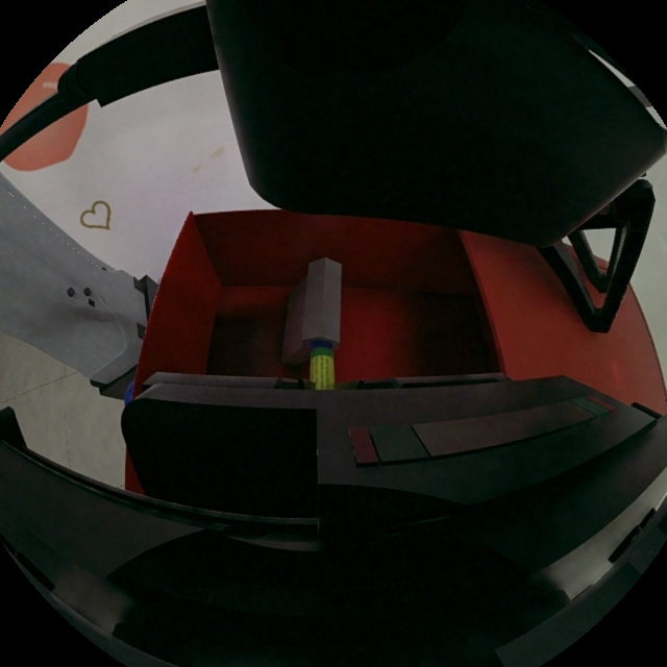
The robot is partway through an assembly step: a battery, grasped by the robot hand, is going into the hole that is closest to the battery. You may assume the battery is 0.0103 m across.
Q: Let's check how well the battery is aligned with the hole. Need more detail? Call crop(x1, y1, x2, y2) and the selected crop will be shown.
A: crop(280, 330, 390, 440)
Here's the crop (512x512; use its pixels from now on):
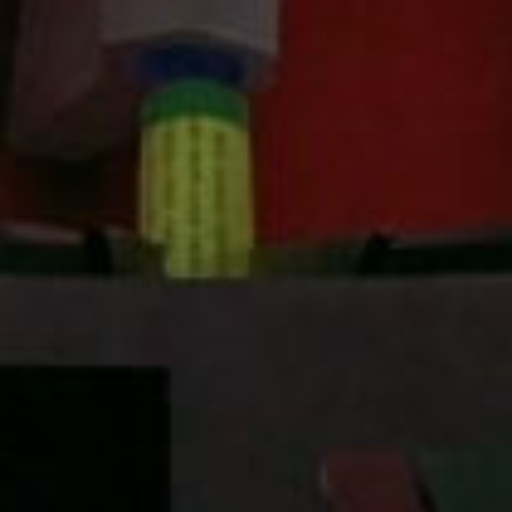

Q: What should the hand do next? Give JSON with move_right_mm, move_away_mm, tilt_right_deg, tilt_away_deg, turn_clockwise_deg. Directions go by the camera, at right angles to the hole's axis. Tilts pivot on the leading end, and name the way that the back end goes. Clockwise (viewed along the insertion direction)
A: {"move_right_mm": -0.8, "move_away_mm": -1.6, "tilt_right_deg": -3, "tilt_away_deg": 10, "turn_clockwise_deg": 0}

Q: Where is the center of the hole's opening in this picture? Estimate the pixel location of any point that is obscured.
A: (187, 68)

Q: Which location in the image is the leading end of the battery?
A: (194, 95)

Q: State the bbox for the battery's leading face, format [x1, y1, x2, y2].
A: [142, 67, 246, 121]

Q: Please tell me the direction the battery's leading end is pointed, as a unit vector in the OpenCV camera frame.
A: [-0.03, -0.82, 0.57]

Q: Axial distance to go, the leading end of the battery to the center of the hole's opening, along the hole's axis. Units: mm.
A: 2.2 mm

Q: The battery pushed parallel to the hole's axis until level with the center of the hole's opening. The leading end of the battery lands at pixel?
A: (195, 75)

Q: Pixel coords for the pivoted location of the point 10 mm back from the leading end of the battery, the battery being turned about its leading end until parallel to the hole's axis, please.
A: (189, 193)

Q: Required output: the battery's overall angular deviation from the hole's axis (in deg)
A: 10°
